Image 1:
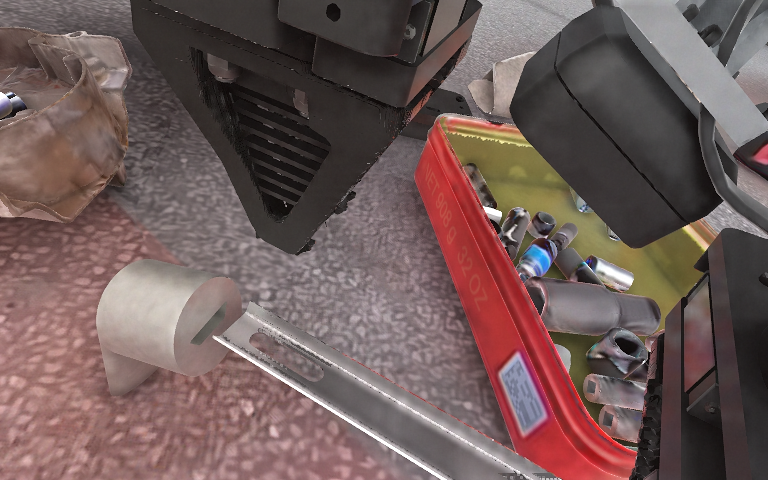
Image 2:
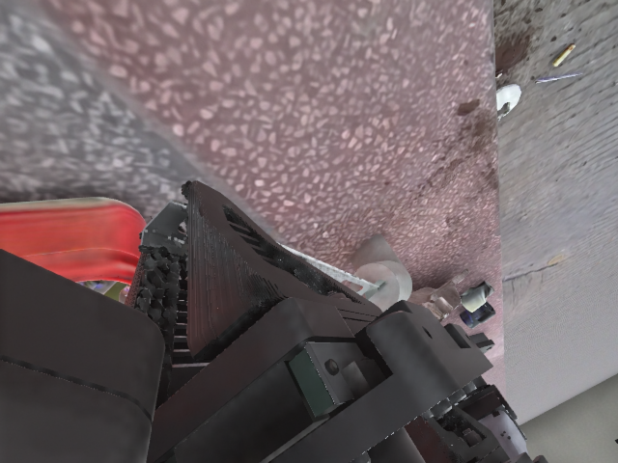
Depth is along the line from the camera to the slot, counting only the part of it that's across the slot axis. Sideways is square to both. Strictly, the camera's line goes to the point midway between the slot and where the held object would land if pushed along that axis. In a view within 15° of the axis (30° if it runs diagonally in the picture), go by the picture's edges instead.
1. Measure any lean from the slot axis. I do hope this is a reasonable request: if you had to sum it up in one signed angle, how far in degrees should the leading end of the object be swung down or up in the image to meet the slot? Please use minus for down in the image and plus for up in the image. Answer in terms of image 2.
+14°

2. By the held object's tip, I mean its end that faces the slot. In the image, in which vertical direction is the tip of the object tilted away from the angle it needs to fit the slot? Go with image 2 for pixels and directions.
Down

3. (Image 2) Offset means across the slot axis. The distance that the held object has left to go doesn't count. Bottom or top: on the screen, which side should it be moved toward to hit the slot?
top

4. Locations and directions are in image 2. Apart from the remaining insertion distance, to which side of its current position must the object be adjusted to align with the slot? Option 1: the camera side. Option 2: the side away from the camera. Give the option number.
1
